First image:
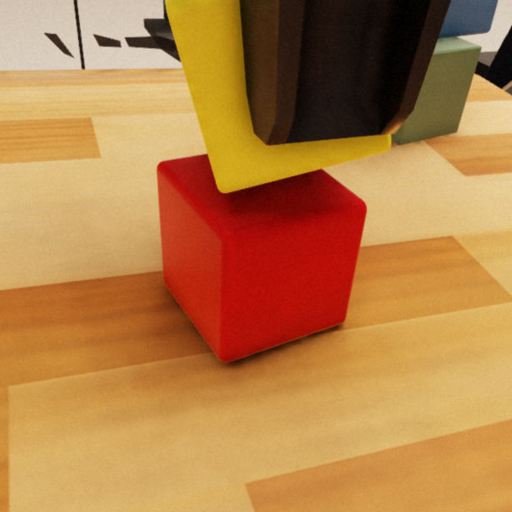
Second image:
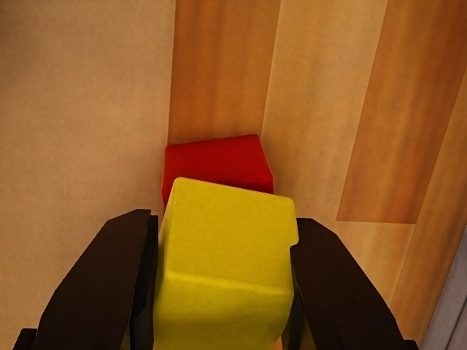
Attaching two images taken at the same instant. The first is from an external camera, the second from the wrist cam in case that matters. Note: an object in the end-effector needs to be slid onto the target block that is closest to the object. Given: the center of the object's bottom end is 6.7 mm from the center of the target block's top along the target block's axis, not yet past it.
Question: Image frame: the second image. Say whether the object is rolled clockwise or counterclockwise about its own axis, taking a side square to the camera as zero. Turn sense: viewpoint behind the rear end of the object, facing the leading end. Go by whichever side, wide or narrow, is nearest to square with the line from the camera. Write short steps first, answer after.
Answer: Across its leading end, its midline runs from [163, 214] to [275, 234]
Square to the camera, that would run from [162, 224] to [278, 224]
So it's rolled about 15° clockwise
Final answer: Clockwise

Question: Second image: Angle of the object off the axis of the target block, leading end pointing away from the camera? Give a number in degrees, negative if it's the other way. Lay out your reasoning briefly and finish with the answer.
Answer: If it were straight, the object would be seen about 34° from end-on
It's seen about 48° from end-on
Its rear end leans 48 - 34 = 14° away from the camera, so its leading end points towards the camera
Final answer: -14

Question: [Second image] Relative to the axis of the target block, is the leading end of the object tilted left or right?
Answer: Right

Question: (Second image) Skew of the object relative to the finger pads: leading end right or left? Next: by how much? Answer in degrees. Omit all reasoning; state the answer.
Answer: 0°

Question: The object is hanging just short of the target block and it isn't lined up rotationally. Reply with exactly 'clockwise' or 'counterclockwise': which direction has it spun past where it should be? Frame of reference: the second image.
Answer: clockwise

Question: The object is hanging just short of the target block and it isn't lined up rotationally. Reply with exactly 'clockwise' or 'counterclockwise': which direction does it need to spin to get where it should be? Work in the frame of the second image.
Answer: counterclockwise

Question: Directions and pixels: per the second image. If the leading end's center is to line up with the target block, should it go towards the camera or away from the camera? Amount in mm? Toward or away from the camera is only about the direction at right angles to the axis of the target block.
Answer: 6.1 mm away

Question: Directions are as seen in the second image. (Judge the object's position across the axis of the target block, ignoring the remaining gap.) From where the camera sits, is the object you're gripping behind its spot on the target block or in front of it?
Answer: In front
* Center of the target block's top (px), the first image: [260, 180]
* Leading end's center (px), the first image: [290, 139]
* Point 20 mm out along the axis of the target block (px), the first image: [267, 67]
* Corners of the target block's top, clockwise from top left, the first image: [153, 158], [286, 137], [371, 202], [225, 236]
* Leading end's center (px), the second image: [220, 224]
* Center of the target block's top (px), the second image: [223, 229]
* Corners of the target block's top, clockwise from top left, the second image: [160, 190], [273, 175], [279, 263], [177, 278]
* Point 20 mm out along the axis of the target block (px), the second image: [230, 275]
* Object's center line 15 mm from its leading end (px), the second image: [220, 271]
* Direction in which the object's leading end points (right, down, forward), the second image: [-0.02, -0.68, 0.73]
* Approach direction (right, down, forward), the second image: [-0.10, -0.47, 0.88]
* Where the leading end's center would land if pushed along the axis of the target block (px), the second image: [218, 210]
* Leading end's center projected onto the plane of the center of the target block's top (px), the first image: [286, 173]

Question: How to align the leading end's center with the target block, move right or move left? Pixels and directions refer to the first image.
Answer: Left

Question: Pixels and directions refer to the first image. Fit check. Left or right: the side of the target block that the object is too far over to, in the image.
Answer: Right

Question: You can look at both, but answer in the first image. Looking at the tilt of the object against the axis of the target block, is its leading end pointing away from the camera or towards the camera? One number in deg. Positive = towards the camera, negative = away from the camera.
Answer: -3

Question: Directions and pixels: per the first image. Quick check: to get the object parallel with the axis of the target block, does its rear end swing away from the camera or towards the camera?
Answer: Away
